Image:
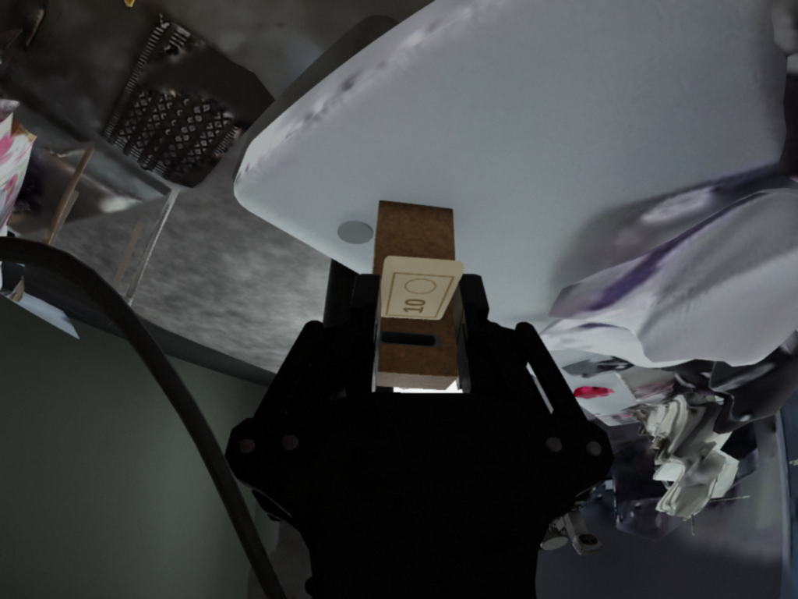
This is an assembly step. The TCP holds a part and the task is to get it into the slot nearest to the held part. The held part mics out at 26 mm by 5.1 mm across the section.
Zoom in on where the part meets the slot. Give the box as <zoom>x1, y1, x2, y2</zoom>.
<zoom>320, 260, 470, 410</zoom>
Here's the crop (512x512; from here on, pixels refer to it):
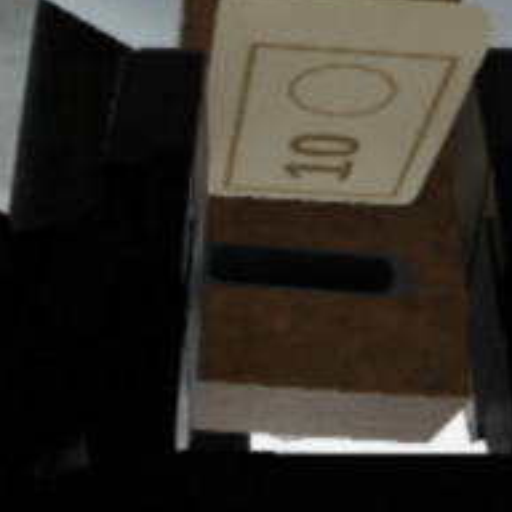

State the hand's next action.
Move the part 3.5 mm right and 5.7 mm away from the camera. Then slide it straight in.

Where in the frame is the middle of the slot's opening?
[302, 269]

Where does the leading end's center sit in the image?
[305, 185]

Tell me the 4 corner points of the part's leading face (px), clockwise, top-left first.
[196, 161], [412, 173], [414, 210], [194, 198]

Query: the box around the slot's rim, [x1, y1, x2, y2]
[208, 245, 393, 293]

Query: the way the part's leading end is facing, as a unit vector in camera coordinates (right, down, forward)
[-0.11, 0.46, 0.88]

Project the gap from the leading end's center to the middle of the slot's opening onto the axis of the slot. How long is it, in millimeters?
37.5 mm

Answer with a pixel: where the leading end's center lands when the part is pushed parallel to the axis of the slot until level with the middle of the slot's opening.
[265, 295]

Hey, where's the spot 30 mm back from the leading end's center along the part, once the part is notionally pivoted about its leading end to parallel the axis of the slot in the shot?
[351, 58]

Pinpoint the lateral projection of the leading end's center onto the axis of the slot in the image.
[348, 156]
